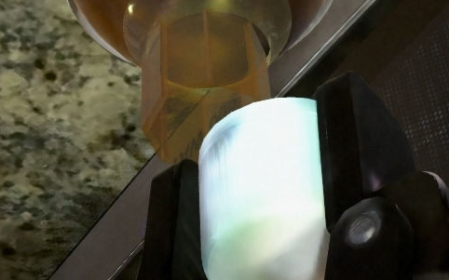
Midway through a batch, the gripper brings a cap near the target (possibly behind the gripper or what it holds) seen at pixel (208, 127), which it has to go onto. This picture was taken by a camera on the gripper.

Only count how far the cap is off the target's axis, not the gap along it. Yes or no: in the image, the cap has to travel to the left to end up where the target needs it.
Yes
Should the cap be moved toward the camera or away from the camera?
away from the camera
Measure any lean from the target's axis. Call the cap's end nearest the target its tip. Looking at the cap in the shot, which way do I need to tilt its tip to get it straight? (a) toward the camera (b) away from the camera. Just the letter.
b
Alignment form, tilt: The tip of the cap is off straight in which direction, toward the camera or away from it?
The tip is off straight by 3° toward the camera.
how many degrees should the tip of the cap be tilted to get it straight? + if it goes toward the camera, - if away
-3°
